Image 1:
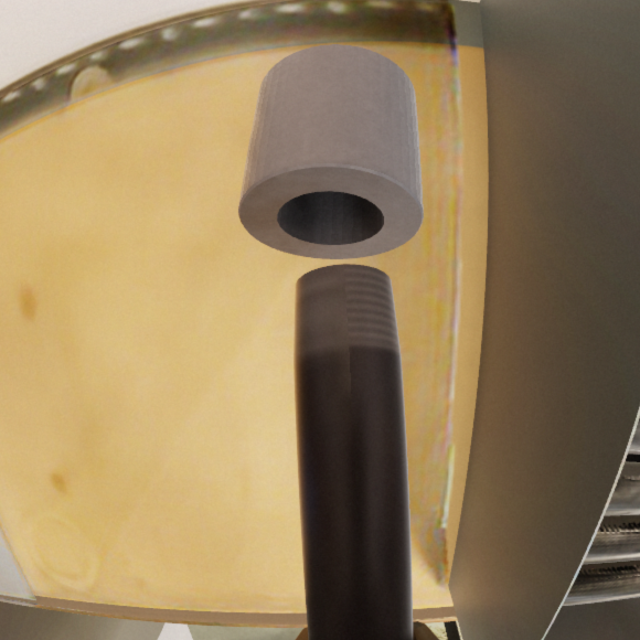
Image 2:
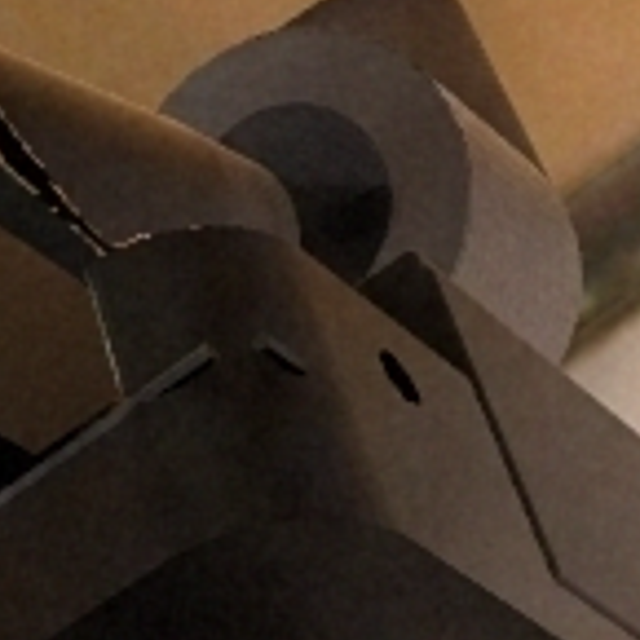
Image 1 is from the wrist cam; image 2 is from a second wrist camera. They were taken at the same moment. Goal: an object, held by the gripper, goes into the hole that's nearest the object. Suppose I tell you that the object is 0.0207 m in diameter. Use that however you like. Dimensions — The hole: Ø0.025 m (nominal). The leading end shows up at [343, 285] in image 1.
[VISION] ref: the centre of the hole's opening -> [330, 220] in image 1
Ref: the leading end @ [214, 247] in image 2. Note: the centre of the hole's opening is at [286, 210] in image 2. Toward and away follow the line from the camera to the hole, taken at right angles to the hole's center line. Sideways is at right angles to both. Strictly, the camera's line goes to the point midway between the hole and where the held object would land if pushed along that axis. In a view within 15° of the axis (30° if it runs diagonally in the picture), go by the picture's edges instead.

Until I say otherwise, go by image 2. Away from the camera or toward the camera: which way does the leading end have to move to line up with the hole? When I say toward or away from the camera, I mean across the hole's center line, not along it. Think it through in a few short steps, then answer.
Image 2: leading end at [214, 247], hole at [286, 210]
Image 1: leading end at [343, 285], hole at [330, 220]
Let g be the gap along the axis, d the offset away from image 2's camera, and s the offset downward in image 2
s ≈ 7.2 mm
In image 2 it looks 4.4 mm out along the axis: 0.45 g + 0.89 d - 0.03 s = 4.4
In image 1 it looks 13.3 mm out along the axis: 0.85 g + 0.44 d - 0.29 s = 13.3
Solving: g = 20.9 mm, d = -5.4 mm
Answer: away

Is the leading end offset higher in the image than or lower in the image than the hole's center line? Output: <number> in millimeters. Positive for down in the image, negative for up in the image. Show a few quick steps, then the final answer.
Leading end at [214, 247], hole at [286, 210]
Gap along the axis ≈ 20.8 mm
Pushed straight in, it lands at [291, 288]
Its miss has a component of 65.1 px down in the image
Scale that way ≈ 9.01 px/mm
Offset = 65.1 / 9.01 = 7.2 mm
Answer: +7.2

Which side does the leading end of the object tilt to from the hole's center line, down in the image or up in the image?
up
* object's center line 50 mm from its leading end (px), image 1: [356, 537]
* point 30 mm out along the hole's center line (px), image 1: [325, 339]
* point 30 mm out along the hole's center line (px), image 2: [170, 141]
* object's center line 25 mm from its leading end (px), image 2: [90, 206]
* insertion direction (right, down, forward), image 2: [0.43, 0.22, 0.87]
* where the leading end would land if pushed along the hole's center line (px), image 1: [346, 202]
